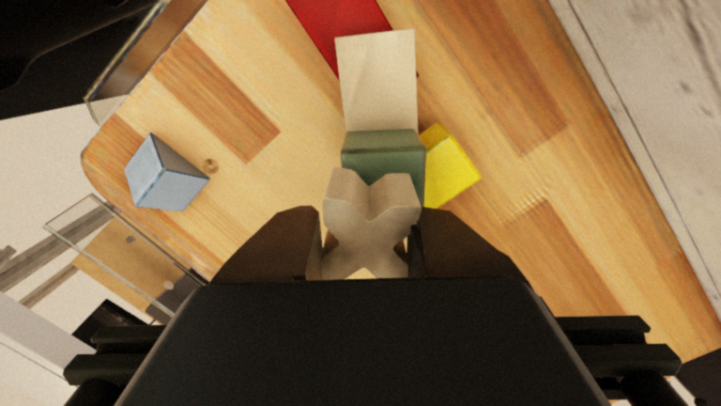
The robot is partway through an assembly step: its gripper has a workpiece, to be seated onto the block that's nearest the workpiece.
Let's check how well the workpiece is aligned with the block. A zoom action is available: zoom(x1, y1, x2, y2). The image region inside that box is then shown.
zoom(260, 90, 480, 310)
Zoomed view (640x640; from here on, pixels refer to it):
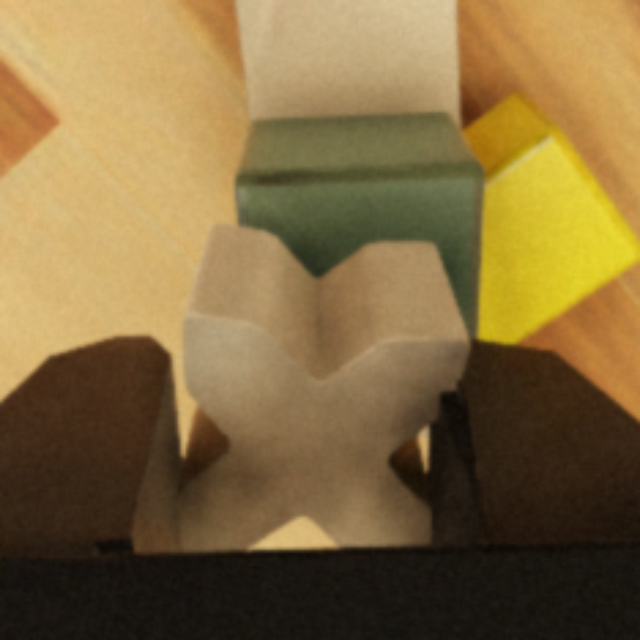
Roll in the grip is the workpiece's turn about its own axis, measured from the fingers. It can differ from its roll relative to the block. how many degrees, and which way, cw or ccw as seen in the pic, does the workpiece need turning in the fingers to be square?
8° ccw
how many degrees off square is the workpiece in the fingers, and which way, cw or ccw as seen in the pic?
8° cw
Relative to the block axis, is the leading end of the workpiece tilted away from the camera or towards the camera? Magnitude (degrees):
0°
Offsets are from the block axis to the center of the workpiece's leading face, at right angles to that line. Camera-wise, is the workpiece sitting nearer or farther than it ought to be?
farther
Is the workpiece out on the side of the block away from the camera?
Yes
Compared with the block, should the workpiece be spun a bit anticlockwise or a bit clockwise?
anticlockwise
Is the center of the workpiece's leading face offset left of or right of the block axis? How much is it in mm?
Left, 6.3 mm
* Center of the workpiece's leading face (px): (310, 336)
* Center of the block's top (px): (361, 290)
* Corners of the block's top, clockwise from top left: (232, 173), (487, 163), (477, 396), (248, 404)
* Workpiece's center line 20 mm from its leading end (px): (312, 427)
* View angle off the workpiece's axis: 25°
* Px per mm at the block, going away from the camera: 7.7
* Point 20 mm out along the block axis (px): (372, 366)
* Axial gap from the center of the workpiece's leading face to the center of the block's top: 9.8 mm
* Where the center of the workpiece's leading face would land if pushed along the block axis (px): (309, 301)
